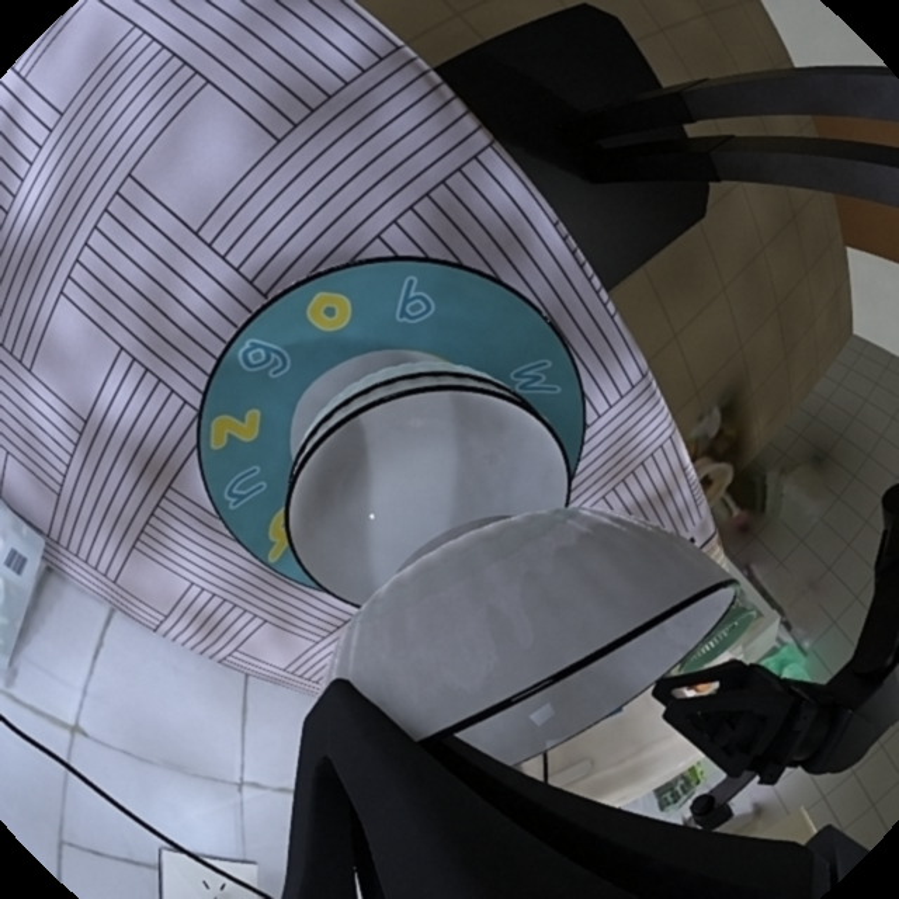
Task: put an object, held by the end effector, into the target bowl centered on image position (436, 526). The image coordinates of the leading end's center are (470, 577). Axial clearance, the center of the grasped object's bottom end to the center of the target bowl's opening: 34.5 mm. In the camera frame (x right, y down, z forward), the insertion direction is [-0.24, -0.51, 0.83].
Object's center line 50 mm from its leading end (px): (543, 714)
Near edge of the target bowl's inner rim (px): (391, 400)
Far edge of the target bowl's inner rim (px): (464, 603)
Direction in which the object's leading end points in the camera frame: [-0.36, -0.56, 0.75]
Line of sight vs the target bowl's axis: 44 degrees
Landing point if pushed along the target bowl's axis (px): (445, 511)
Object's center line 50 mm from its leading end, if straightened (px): (524, 718)

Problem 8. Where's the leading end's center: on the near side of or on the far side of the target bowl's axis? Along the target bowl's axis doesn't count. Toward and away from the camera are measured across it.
Near side

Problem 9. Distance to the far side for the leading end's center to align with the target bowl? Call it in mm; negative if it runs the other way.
6

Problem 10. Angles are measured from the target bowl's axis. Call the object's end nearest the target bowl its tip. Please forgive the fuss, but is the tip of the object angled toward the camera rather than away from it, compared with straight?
Yes

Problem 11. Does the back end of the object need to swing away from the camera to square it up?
No

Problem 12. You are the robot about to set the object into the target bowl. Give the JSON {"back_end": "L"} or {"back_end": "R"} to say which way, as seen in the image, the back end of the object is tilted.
{"back_end": "R"}

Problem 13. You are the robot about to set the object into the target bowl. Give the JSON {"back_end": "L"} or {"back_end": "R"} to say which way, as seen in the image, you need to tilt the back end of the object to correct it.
{"back_end": "L"}
